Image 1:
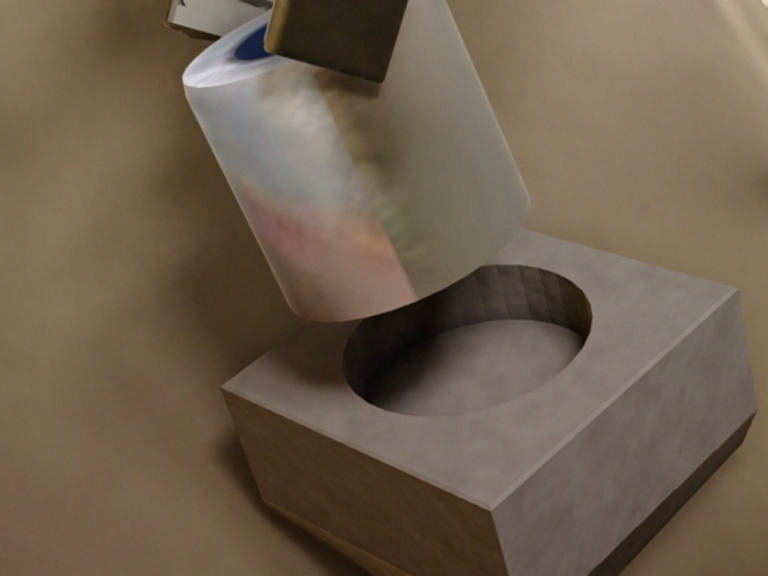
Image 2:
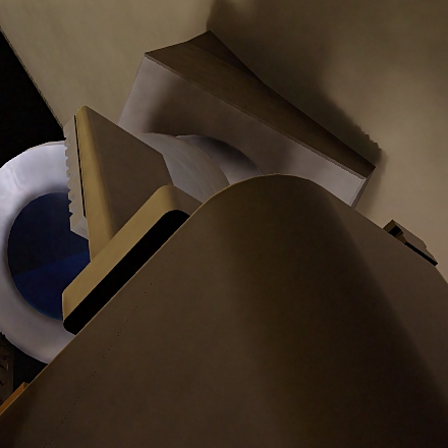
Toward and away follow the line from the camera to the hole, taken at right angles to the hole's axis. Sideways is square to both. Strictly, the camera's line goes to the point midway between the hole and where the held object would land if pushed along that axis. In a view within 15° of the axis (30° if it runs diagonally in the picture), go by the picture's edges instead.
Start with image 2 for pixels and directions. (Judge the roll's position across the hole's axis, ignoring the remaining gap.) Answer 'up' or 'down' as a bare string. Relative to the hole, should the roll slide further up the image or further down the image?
down

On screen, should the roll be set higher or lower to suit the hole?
lower

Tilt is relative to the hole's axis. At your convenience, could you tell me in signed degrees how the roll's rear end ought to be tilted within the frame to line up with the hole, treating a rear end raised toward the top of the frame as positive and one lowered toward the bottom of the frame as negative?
-6°

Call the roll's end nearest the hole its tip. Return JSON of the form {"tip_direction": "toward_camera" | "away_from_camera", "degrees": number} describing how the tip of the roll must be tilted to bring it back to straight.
{"tip_direction": "toward_camera", "degrees": 10}
